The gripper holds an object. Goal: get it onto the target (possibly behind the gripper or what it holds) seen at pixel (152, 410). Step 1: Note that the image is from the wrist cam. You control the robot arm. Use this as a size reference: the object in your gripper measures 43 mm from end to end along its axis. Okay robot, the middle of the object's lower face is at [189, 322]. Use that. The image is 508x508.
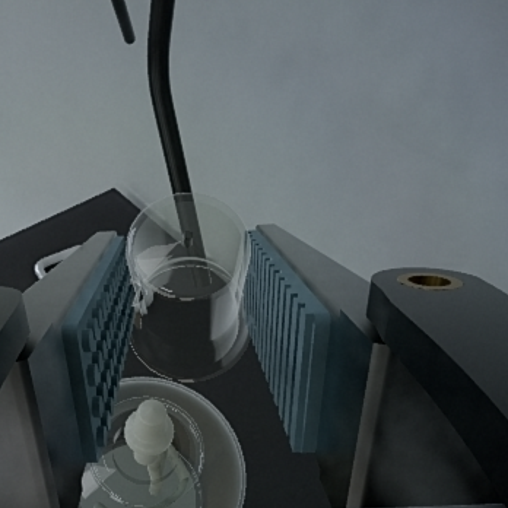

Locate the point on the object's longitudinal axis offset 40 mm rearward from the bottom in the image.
[187, 243]
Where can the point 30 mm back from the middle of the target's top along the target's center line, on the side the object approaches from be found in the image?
[159, 362]
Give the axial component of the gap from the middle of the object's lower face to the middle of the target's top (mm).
37.9 mm
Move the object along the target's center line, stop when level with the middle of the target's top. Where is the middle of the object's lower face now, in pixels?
[174, 388]
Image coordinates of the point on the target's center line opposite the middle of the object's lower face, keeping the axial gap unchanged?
[162, 346]
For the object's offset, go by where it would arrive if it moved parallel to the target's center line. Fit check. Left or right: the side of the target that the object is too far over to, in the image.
Right
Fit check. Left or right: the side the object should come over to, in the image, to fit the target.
Left
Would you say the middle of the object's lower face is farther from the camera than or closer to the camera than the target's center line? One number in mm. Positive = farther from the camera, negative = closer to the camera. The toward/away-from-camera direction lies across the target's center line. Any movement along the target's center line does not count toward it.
9.8
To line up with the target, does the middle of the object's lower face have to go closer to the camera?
Yes
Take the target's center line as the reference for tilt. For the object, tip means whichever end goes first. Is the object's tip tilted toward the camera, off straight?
No.
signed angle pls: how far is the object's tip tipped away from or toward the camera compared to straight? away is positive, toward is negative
+17°
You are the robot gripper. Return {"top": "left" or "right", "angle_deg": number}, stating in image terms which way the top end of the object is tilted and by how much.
{"top": "left", "angle_deg": 6}
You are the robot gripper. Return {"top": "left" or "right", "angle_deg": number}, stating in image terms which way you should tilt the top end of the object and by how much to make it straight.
{"top": "right", "angle_deg": 6}
